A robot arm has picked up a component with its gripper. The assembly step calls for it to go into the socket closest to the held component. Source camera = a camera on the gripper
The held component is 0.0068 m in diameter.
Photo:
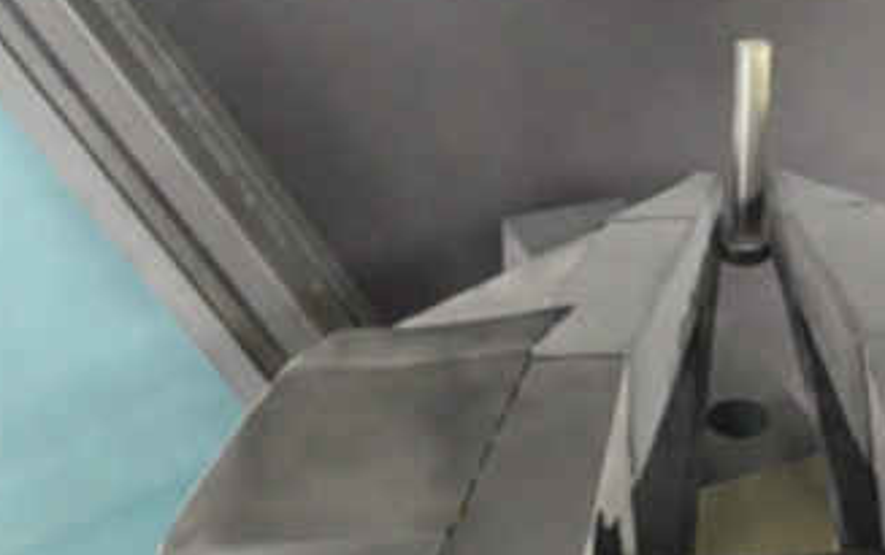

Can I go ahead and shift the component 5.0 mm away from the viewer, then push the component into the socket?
Not yet. That move goes the wrong way. Move the component 5.0 mm toward the viewer. Then guide it straight in.

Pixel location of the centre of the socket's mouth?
(737, 418)

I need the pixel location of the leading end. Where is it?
(744, 255)

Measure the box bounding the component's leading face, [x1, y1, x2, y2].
[718, 244, 770, 268]

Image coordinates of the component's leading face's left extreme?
(718, 255)

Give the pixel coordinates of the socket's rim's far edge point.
(738, 398)

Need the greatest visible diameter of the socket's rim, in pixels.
65

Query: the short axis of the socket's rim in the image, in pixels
39

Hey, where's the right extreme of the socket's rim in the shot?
(770, 418)

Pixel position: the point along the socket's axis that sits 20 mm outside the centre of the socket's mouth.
(741, 283)

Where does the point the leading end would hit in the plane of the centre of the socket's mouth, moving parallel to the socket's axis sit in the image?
(740, 395)

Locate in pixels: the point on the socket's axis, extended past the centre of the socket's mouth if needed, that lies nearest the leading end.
(742, 275)
